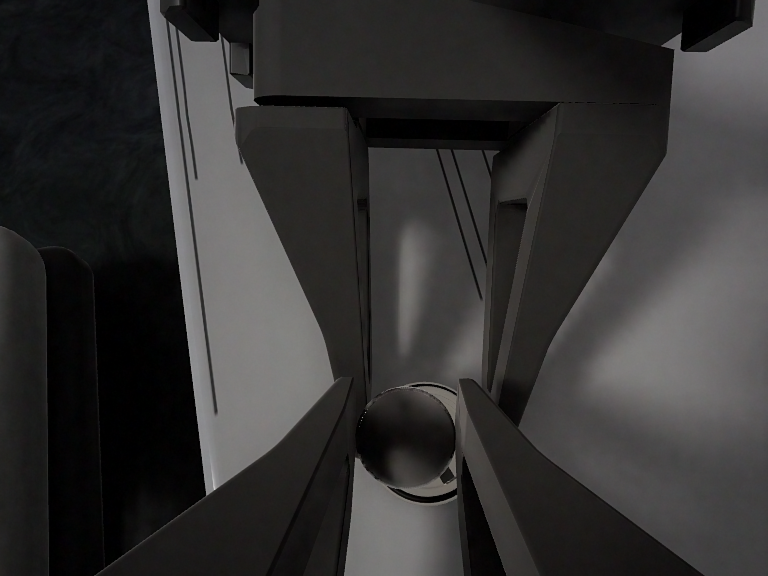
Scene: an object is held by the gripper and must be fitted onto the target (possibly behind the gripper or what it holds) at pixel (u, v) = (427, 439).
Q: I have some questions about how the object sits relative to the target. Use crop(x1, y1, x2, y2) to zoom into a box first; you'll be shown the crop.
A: crop(300, 286, 590, 576)
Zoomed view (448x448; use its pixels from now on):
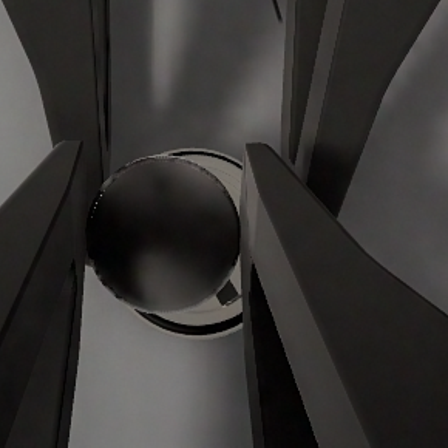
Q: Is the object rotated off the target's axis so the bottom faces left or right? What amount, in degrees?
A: 2 deg right
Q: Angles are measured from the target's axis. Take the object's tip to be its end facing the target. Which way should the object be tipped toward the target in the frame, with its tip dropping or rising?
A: dropping
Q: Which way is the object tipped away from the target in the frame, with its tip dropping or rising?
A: rising
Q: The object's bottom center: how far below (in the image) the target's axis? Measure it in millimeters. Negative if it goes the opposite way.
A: +1.1
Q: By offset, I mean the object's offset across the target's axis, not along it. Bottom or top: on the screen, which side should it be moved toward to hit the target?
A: top
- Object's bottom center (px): (163, 231)
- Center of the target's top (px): (196, 236)
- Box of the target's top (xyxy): [114, 154, 279, 324]
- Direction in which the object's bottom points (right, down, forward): [0.03, 0.07, 1.00]
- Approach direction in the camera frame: [0.01, 0.33, 0.94]
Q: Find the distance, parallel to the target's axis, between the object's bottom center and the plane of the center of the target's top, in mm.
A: Unclear when looking along the axis: roughly 7 to 22 mm. A look from the side would help.
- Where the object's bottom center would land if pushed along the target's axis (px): (159, 244)
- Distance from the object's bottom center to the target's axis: 5.7 mm
